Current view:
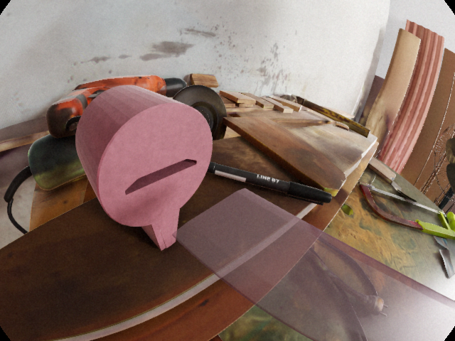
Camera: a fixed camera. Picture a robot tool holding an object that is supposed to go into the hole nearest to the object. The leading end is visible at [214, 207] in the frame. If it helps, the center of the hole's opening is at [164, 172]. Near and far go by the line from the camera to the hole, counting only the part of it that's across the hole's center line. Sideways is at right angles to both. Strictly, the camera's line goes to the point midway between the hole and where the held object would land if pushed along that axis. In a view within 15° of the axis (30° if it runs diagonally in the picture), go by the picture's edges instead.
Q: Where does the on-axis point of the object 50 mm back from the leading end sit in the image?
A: [349, 290]

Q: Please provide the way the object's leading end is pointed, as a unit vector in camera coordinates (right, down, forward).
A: [-0.75, -0.40, 0.53]

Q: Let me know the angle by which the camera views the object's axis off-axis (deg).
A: 60.7 deg

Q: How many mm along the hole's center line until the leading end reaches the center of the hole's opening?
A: 30 mm

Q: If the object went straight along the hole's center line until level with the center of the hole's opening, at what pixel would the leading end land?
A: [163, 166]

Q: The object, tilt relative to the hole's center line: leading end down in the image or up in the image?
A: down

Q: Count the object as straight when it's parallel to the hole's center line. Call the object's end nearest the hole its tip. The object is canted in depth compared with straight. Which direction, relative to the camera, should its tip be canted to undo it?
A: Toward the camera

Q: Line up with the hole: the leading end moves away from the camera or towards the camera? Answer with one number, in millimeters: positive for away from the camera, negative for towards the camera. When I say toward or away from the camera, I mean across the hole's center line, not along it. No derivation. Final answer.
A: 3

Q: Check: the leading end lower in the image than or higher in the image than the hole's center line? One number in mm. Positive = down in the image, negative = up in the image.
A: -2
